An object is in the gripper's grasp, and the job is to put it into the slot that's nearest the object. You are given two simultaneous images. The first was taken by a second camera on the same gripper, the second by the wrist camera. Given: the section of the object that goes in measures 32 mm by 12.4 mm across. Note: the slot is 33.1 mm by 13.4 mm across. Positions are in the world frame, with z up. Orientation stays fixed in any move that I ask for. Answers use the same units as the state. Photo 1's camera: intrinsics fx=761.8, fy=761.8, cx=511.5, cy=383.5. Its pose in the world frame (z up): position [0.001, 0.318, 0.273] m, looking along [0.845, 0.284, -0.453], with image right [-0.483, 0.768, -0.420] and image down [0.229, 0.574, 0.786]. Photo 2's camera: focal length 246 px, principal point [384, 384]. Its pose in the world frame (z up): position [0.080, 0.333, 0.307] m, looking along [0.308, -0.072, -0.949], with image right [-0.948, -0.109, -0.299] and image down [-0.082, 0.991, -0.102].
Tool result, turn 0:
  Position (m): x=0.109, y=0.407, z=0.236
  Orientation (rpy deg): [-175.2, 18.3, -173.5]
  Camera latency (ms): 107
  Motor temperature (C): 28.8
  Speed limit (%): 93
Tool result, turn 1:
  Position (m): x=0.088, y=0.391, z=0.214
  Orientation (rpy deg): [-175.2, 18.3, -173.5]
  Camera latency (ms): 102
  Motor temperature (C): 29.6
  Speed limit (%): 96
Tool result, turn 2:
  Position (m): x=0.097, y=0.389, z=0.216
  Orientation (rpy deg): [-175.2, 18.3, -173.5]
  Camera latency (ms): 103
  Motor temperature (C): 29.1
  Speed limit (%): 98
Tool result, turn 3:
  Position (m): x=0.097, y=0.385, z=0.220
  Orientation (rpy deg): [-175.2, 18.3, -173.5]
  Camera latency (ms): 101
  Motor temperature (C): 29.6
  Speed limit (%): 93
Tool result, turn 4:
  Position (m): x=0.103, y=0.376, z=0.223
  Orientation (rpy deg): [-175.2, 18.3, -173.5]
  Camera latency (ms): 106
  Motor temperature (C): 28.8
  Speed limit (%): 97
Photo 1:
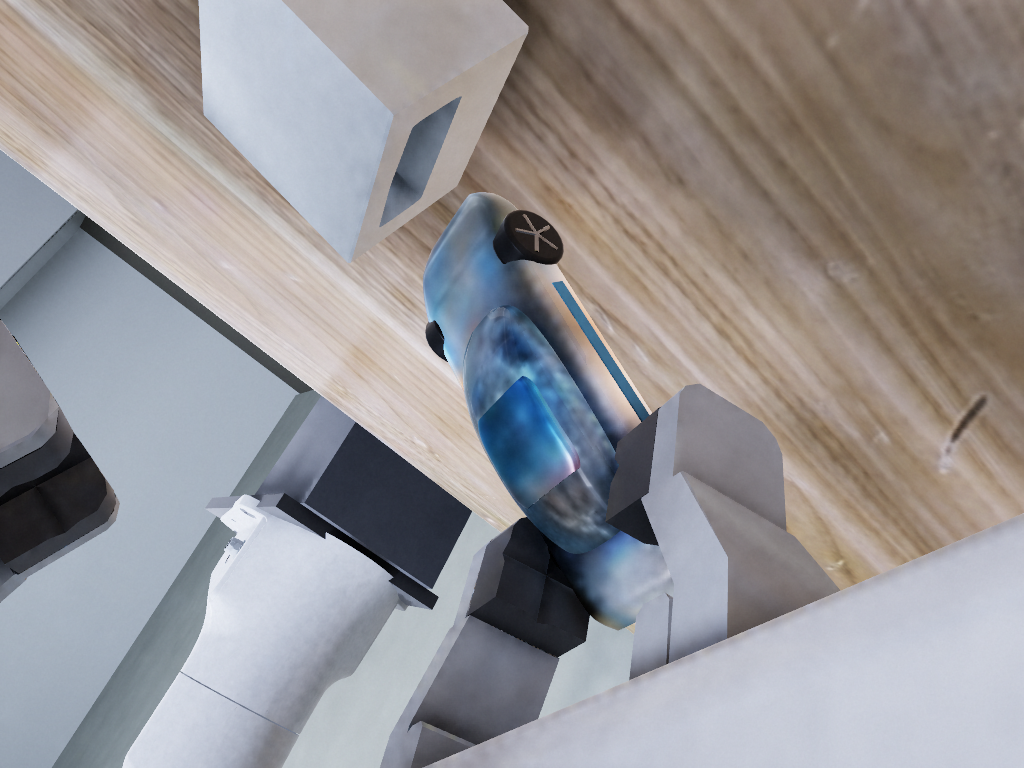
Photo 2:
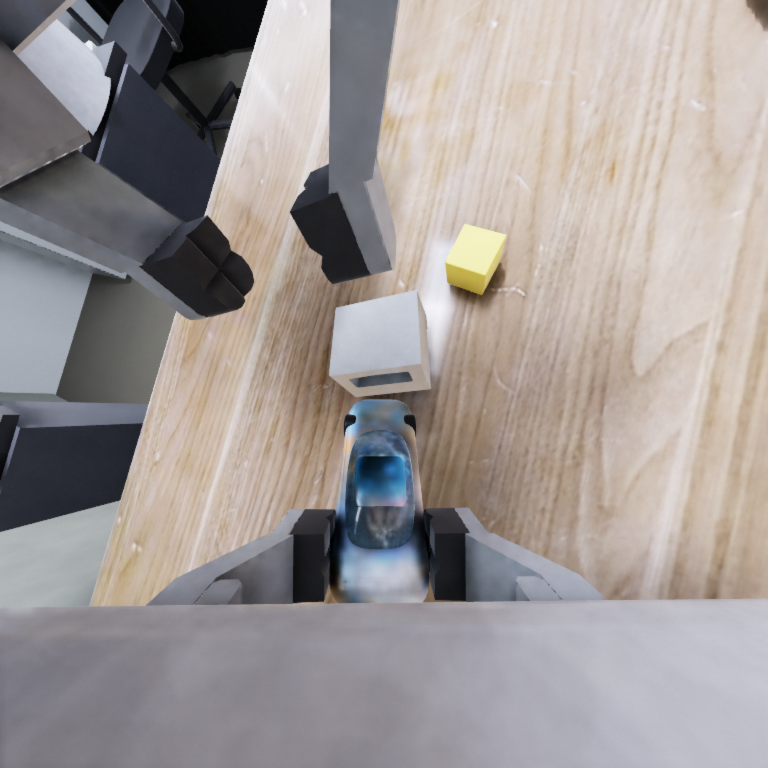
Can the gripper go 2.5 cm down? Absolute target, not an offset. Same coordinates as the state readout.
x=0.103, y=0.376, z=0.198

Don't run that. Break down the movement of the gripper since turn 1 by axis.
x=0.015, y=-0.015, z=0.009

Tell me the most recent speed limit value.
97%
